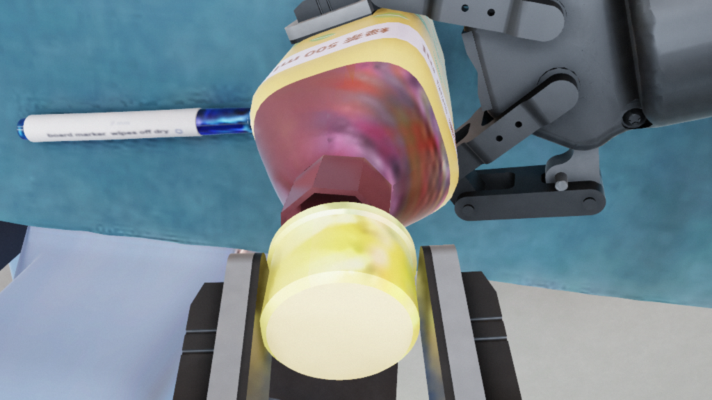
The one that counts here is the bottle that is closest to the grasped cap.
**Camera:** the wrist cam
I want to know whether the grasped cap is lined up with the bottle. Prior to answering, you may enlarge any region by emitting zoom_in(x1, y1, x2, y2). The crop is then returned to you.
zoom_in(210, 140, 460, 390)
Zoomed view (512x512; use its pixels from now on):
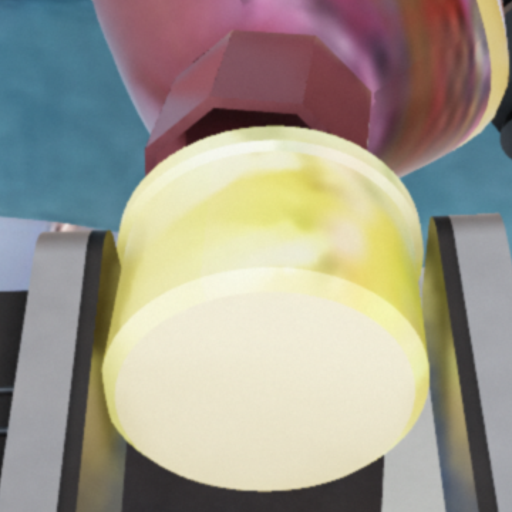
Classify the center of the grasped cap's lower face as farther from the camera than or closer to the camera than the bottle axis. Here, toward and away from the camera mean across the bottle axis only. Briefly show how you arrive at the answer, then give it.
Leading end at [270, 244], bottle at [253, 198]
Gap along the axis ≈ 9.9 mm
Pushed straight on, it lands at [280, 197]
Its miss has a component of 6.4 px closer to the camera
Scale that way ≈ 7.18 px/mm
Offset = 6.4 / 7.18 = 0.9 mm
=> Closer
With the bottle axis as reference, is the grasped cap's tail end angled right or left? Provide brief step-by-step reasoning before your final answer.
Leading end at [270, 244]
20 mm back along its center line: [271, 378]
If it were straight, that would be at [245, 359]
The difference has a component of 29.4 px right
At about 10.39 px/mm, that's 29.4 / 10.39 = 2.8 mm
Its tail end leans asin(2.8 / 20) = 8° that way, so its leading end points left
=> Right
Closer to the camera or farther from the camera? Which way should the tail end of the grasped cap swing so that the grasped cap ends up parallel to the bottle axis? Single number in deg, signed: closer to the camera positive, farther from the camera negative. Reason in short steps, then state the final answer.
If it were straight, the grasped cap would be seen about 34° from end-on
It's seen about 40° from end-on
Its tail end leans 40 - 34 = 6° farther from the camera, so its leading end points closer to the camera
=> +6
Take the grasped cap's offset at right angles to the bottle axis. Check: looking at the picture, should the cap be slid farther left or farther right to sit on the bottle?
Farther left
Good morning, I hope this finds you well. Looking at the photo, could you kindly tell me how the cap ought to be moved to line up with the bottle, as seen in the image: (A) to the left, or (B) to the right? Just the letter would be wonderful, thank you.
A
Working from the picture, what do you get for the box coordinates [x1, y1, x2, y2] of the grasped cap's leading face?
[120, 123, 420, 350]
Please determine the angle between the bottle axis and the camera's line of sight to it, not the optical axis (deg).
32°
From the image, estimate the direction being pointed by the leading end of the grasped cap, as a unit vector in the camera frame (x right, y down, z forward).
[-0.02, -0.56, 0.83]
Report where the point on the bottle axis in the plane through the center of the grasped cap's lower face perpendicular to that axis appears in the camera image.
[241, 244]
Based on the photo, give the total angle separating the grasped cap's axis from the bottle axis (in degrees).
10°
